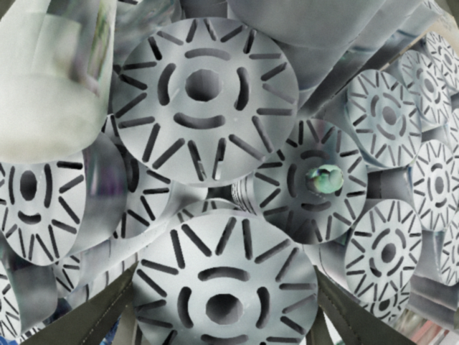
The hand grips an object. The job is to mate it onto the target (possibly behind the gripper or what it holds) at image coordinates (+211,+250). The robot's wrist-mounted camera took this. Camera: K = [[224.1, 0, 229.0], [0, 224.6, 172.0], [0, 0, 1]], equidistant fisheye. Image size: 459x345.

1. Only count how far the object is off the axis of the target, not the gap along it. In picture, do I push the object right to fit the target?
No
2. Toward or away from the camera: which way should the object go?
Toward the camera
